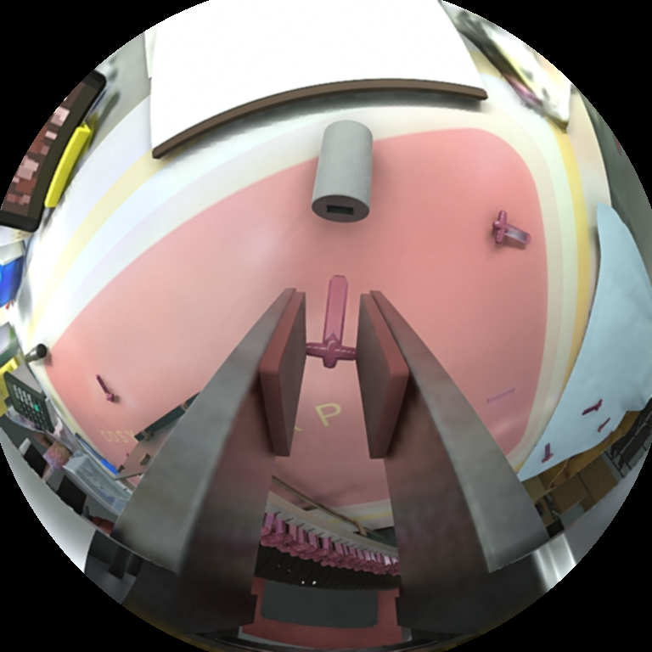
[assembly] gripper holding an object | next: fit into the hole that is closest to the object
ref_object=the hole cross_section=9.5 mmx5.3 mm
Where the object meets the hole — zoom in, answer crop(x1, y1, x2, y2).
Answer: crop(220, 150, 450, 380)
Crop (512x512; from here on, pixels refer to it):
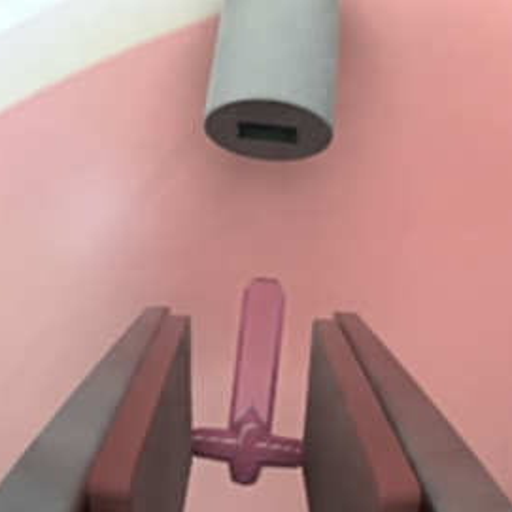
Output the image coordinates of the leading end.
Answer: (266, 280)
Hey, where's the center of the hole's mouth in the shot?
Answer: (267, 133)
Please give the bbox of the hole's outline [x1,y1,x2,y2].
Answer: [237, 121, 300, 144]
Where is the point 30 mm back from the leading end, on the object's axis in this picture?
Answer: (243, 477)
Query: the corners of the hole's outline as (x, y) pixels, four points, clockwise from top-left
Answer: (237, 121), (300, 128), (296, 144), (237, 137)
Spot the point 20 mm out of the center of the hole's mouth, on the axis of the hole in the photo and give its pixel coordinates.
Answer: (254, 252)
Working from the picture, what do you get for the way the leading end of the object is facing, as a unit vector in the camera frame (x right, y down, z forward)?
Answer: [0.11, -0.99, 0.01]
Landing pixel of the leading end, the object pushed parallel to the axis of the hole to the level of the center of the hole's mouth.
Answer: (279, 147)
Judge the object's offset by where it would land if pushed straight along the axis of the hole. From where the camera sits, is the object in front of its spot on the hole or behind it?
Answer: behind
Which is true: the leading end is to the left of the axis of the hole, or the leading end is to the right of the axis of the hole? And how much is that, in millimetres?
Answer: right, 2 mm
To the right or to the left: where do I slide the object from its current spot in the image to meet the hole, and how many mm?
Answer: To the left, 2 mm
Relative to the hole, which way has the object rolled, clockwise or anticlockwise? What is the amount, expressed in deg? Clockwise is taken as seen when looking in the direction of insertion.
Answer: 0 degrees
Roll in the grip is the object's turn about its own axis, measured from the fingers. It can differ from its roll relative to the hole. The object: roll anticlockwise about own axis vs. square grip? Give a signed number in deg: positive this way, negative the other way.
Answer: 0
